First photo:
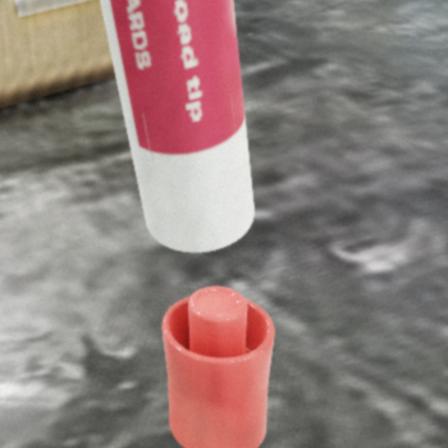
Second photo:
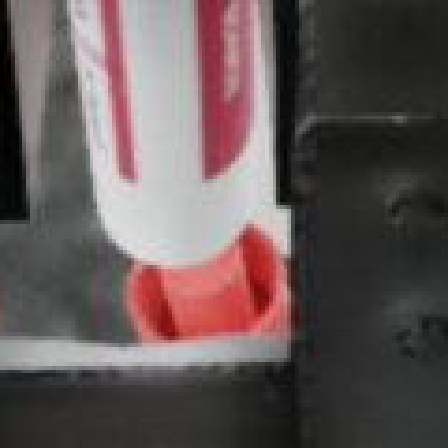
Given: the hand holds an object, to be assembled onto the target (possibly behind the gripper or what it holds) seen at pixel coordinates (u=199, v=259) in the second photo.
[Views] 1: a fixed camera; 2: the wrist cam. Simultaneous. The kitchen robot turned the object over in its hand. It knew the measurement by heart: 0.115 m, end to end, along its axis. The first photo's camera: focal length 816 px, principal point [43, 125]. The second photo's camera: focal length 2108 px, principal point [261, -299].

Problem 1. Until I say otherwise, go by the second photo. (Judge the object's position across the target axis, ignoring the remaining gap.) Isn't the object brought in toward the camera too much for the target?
Yes
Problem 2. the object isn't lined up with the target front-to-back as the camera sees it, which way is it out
forward, toward the camera
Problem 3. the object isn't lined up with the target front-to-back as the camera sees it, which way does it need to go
back, away from the camera
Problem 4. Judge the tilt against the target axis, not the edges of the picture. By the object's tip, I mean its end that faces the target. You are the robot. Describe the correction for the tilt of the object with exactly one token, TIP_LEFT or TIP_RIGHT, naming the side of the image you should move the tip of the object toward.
TIP_RIGHT
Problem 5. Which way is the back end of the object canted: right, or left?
It's canted right.
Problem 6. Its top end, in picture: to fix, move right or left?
left
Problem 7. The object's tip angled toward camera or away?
away
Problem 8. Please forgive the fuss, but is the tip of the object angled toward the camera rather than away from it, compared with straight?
No
